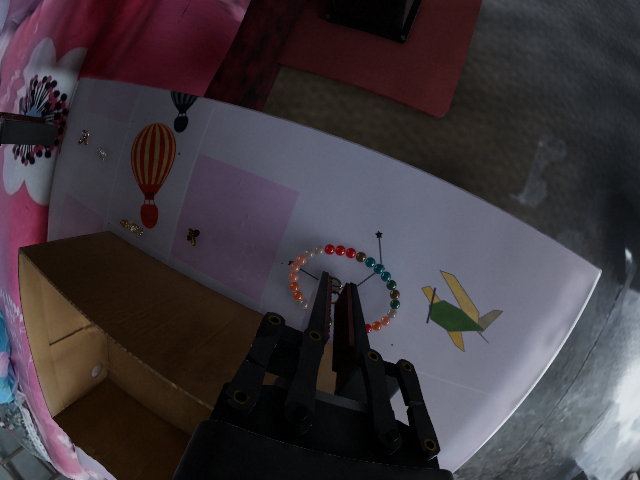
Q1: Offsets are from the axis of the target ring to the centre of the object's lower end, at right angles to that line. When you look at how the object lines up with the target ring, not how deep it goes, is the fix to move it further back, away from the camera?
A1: No
